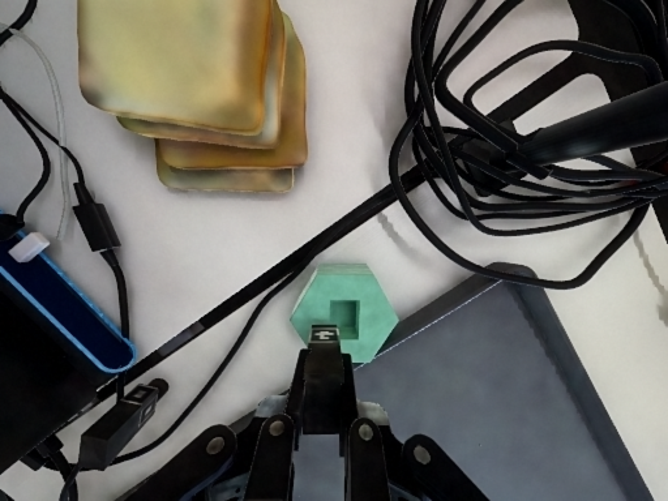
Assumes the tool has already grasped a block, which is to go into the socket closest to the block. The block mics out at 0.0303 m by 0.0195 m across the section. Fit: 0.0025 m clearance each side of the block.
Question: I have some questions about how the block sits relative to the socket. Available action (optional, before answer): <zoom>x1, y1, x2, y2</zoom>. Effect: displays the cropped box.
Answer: <zoom>200, 260, 390, 450</zoom>
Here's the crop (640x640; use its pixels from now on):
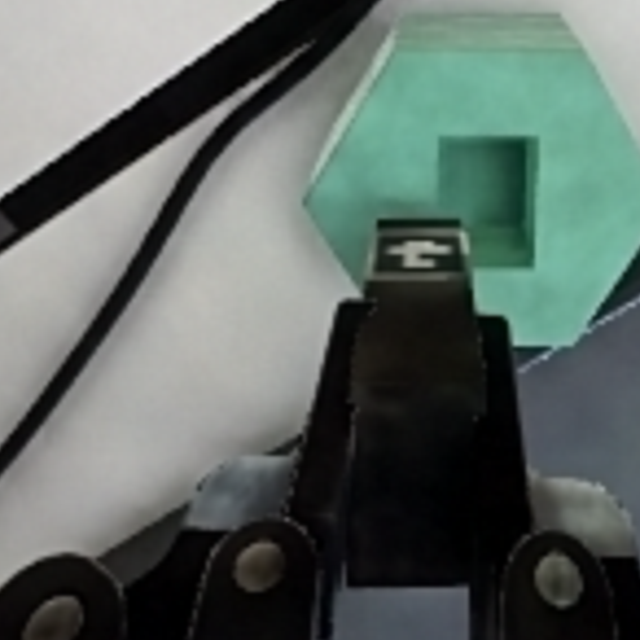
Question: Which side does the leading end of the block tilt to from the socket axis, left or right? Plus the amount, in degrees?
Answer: left, 2°
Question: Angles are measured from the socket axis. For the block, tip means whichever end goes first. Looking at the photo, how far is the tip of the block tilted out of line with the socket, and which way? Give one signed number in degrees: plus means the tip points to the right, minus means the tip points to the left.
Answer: -2°
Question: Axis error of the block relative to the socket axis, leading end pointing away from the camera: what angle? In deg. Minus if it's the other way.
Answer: 6
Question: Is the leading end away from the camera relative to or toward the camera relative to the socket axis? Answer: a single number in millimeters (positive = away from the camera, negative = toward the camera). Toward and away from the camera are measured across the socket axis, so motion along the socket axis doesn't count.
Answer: 6.6
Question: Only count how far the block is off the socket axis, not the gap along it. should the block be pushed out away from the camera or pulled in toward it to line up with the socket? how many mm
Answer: pulled in toward the camera, 6.6 mm
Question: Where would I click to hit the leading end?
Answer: [418, 259]
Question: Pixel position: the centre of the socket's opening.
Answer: [486, 204]
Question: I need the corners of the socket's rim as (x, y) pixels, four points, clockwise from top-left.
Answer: [437, 136], [538, 137], [534, 269], [436, 269]
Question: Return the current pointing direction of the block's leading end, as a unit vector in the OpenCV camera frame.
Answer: [-0.04, -0.06, 1.00]
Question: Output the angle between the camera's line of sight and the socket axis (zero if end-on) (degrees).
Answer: 28°
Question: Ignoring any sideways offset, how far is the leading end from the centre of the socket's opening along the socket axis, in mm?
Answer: 12.1 mm
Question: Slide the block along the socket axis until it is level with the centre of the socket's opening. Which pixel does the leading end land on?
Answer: [420, 231]
